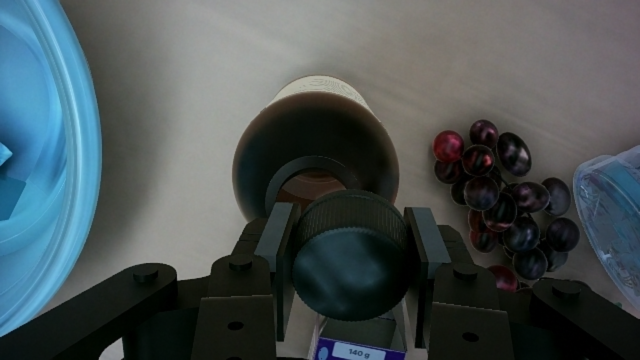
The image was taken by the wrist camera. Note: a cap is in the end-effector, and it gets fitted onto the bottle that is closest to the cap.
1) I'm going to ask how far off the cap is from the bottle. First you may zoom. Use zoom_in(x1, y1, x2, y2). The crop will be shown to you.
zoom_in(240, 40, 560, 360)
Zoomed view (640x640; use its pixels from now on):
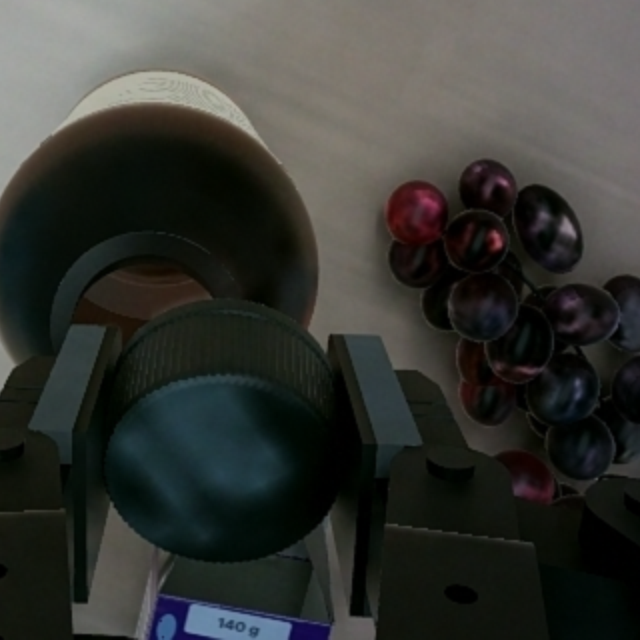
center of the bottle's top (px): (147, 328)
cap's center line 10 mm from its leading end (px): (221, 439)
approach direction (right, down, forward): [0.01, -0.25, 0.97]
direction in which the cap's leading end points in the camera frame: [0.06, -0.47, 0.88]
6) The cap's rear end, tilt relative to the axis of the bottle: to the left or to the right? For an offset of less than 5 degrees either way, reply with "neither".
neither
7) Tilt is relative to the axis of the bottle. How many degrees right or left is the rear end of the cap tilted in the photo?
4° left.
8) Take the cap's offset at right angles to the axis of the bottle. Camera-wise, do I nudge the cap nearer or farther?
nearer
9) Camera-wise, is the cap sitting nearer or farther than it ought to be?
farther
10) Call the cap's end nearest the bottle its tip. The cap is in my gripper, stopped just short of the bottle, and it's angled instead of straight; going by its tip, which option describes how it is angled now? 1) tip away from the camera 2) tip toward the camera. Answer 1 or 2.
2
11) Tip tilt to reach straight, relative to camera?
13° away from the camera.
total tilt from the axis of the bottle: 14 degrees
